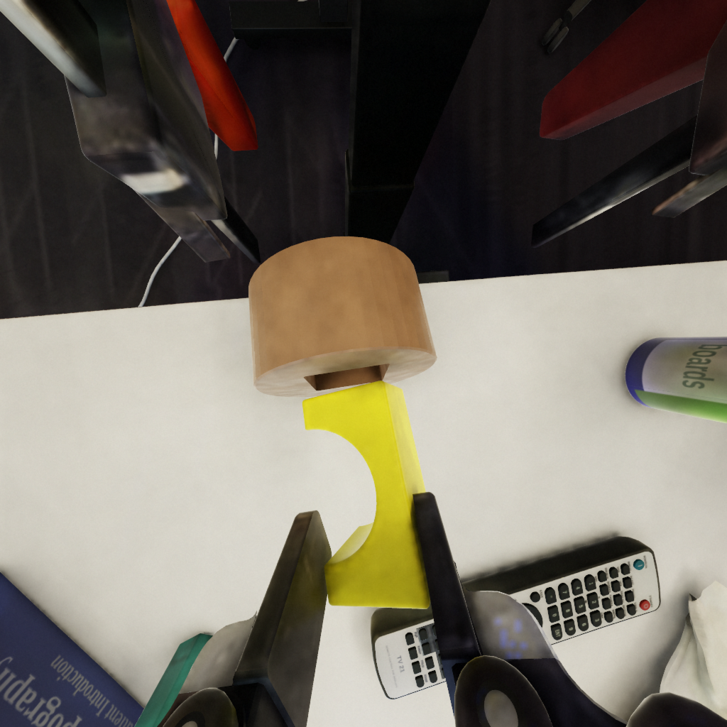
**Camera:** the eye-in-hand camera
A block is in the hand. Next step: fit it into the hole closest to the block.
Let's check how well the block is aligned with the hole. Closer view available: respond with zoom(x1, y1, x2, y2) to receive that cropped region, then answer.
zoom(150, 270, 590, 710)
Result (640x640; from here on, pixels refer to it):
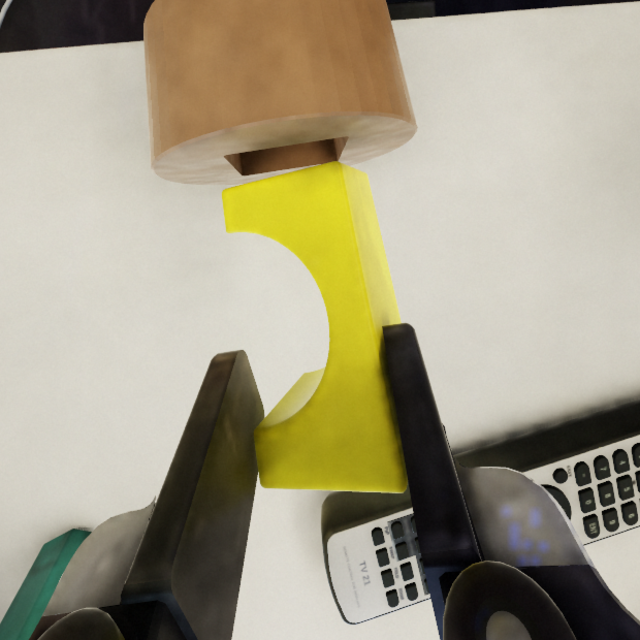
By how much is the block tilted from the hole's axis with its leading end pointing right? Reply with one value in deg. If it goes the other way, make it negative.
-1
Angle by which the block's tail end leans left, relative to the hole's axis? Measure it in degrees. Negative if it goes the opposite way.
-1
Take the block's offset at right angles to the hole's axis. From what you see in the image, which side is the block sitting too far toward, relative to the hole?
The right
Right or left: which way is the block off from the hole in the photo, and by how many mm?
Right, 2 mm
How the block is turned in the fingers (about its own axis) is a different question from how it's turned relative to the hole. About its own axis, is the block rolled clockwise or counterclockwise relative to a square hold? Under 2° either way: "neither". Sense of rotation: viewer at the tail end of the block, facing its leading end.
counterclockwise
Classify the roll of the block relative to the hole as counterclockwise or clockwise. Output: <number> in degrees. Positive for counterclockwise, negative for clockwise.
22
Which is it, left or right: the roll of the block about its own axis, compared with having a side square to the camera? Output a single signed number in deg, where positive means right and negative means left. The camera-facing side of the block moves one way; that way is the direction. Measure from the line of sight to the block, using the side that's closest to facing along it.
-21
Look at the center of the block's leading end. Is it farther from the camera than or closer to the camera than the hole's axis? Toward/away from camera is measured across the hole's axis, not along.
closer
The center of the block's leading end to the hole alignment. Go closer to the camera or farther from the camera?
farther
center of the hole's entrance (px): (289, 158)
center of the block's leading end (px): (300, 179)
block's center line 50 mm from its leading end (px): (338, 396)
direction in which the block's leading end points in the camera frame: [-0.18, -0.95, 0.24]
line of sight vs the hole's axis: 78°
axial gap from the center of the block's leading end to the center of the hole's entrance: 8 mm
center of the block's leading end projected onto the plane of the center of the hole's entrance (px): (295, 147)
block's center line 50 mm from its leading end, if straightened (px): (335, 398)
